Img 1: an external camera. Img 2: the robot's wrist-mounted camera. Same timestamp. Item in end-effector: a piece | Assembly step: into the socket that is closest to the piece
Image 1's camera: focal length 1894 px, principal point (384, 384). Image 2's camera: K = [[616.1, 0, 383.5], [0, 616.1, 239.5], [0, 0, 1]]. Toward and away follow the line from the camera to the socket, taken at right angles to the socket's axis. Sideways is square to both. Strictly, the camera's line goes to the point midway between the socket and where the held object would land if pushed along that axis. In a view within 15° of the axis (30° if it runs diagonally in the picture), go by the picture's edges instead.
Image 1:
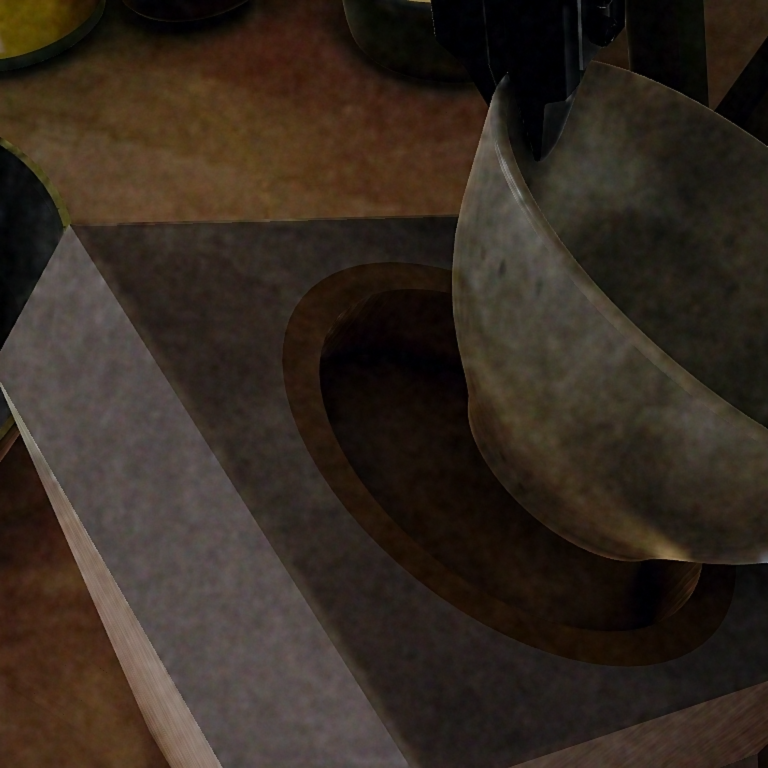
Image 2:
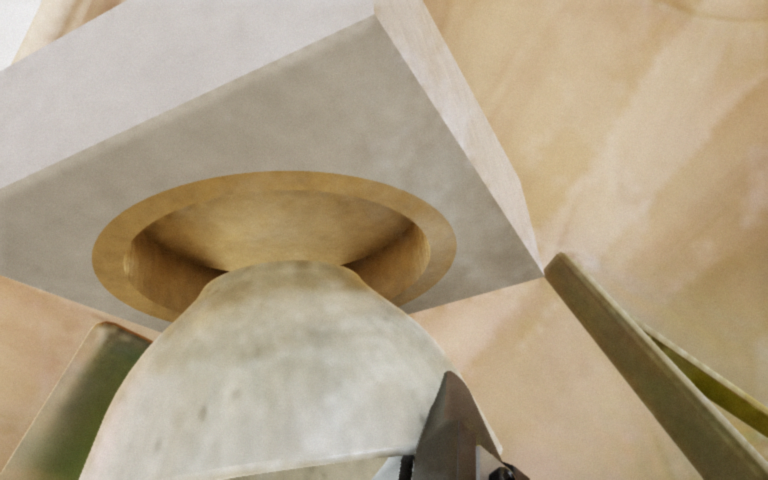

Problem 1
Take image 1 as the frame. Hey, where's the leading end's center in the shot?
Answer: (571, 463)
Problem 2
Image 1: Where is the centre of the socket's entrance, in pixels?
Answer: (517, 449)
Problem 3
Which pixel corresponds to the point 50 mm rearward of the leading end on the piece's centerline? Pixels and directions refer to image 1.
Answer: (728, 286)
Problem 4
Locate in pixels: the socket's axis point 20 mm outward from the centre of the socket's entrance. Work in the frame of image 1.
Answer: (572, 381)
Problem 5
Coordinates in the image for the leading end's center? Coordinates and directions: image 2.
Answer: (283, 292)
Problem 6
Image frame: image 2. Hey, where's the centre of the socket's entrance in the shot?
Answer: (283, 271)
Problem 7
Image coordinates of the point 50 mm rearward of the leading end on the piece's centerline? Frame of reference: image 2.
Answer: (296, 461)
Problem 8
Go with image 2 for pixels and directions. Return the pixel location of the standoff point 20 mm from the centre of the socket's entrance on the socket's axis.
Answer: (286, 335)
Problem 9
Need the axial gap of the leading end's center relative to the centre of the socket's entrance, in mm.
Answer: 1.7 mm
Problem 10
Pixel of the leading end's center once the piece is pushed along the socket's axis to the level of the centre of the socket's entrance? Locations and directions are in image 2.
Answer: (282, 287)
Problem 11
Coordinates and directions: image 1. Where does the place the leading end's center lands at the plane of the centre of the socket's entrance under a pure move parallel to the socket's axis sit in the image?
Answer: (566, 469)
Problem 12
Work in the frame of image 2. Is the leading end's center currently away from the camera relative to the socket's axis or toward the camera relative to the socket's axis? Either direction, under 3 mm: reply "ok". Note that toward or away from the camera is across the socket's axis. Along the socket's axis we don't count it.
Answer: away
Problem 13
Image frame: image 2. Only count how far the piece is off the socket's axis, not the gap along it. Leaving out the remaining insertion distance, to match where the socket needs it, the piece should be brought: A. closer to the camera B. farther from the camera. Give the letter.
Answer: A
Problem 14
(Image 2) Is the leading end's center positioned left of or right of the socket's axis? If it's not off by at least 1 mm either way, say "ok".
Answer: ok
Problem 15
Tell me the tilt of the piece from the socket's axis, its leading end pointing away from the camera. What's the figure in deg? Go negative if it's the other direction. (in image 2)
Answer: -3.1
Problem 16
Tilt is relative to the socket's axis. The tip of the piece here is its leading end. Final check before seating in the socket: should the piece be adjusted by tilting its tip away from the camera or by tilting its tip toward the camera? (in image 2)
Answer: It should be adjusted by tilting its tip 3.1° away from the camera.
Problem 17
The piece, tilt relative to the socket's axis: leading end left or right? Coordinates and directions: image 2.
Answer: left
